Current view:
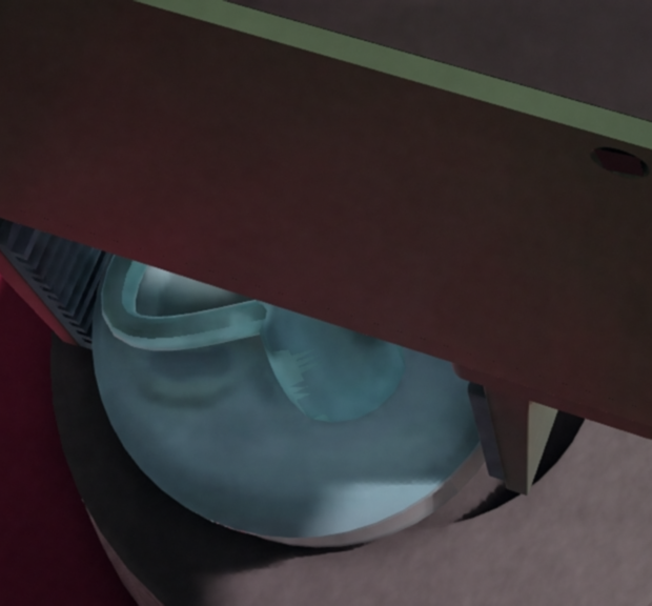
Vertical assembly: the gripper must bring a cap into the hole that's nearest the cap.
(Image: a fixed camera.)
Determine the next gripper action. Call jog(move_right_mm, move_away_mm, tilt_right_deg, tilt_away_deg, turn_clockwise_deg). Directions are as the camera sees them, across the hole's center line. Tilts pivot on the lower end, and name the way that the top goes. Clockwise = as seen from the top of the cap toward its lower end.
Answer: jog(12.8, 5.9, 9, 8, 0)
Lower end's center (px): (327, 354)
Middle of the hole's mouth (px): (404, 339)
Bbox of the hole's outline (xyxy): [209, 165, 600, 528]
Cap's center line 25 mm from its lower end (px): (298, 315)
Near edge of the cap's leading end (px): (329, 548)
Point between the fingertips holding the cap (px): (314, 346)
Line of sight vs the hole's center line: 22°
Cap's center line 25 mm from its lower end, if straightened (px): (325, 294)
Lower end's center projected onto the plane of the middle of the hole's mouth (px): (328, 371)
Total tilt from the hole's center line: 12°
